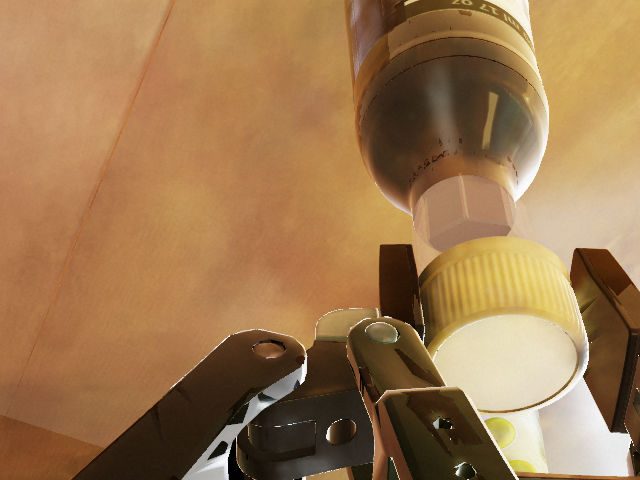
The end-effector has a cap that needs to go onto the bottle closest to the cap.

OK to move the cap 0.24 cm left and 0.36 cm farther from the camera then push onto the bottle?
Yes. It's already straight, so go ahead.
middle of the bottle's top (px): [473, 262]
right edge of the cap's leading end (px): [571, 284]
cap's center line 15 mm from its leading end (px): [500, 349]
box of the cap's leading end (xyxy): [412, 235, 570, 350]
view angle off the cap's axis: 45°
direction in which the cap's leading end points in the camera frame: [0.04, -0.64, 0.77]
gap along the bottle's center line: 1.54 cm
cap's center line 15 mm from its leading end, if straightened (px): [499, 350]
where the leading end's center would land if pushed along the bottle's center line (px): [482, 249]
